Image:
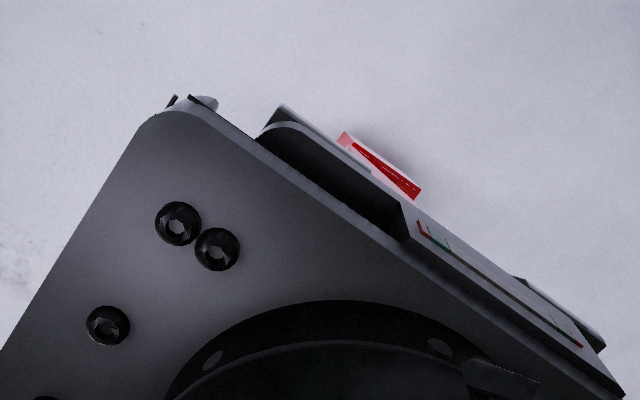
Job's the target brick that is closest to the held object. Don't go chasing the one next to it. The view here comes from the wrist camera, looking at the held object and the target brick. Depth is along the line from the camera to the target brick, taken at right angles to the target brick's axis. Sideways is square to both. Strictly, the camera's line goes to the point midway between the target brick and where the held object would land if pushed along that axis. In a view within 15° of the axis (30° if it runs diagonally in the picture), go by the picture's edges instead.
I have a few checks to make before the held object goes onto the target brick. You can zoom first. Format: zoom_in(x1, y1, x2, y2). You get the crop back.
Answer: zoom_in(210, 60, 470, 320)
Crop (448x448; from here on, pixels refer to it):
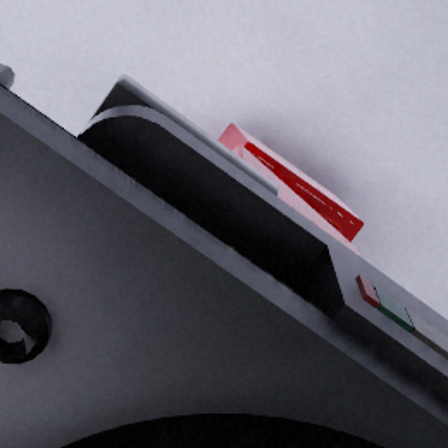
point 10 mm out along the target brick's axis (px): (275,263)
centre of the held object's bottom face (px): (243,253)
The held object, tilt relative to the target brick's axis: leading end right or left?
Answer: right
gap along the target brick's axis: 8.4 mm
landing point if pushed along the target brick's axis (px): (235,239)
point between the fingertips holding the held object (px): (226,282)
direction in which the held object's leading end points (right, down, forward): [0.03, -0.34, 0.94]
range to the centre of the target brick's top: 19.1 cm
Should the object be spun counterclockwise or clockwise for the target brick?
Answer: Counterclockwise
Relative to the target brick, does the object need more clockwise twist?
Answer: No.
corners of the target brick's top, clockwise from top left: (251,151), (360,228), (276,335), (166,266)
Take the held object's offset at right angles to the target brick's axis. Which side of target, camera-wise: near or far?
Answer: Near.
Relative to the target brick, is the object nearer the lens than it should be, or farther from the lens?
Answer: Nearer
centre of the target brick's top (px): (264,247)
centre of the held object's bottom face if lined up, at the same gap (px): (273,260)
